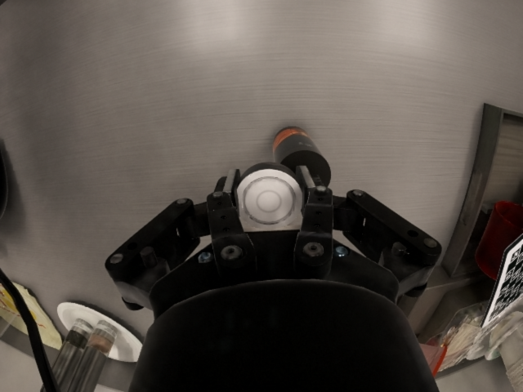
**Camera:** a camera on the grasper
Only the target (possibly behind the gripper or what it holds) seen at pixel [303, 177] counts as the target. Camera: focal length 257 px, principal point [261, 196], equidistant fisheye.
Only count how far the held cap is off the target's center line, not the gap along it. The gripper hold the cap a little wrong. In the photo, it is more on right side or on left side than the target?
Left side

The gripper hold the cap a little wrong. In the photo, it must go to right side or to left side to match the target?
Right side
